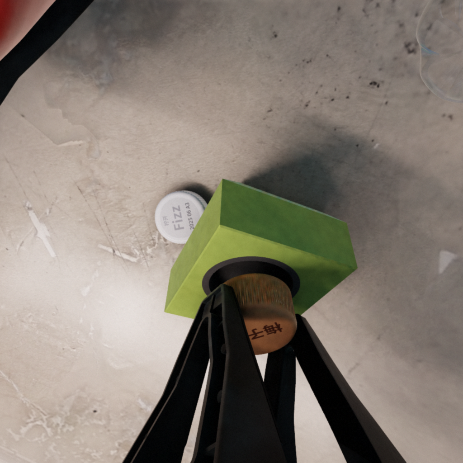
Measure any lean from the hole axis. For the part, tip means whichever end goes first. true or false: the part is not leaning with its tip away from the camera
false

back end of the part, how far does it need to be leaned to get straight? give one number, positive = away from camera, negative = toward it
+8°

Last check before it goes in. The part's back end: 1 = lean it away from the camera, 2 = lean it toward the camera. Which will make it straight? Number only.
1

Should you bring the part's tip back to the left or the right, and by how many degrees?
The right, 4°

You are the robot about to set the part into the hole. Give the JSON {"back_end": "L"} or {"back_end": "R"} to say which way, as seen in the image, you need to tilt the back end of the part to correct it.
{"back_end": "L"}

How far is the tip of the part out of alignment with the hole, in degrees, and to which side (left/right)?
4 degrees, left
